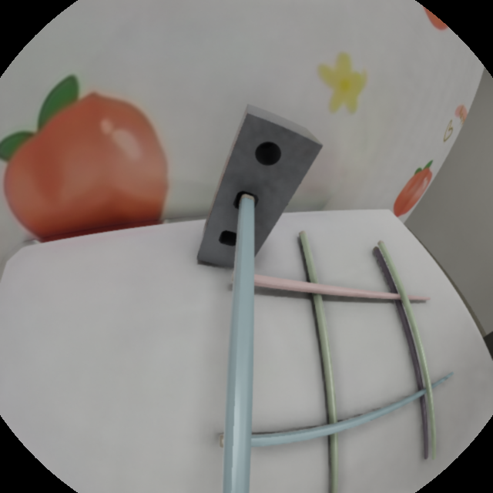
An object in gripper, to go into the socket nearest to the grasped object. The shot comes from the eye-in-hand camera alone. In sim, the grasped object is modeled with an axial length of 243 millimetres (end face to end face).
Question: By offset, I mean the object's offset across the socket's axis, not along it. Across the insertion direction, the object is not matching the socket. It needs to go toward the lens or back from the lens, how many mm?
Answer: Back from the lens, 4.8 mm.

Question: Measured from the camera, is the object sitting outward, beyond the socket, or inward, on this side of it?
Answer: Inward

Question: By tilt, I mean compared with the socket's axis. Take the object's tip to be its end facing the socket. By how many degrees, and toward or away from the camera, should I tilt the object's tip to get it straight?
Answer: 3 degrees, toward the camera.

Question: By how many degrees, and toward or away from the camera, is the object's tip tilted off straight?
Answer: 3 degrees, away from the camera.

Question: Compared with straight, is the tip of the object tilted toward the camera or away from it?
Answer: The tip is tilted 3° away from the camera.
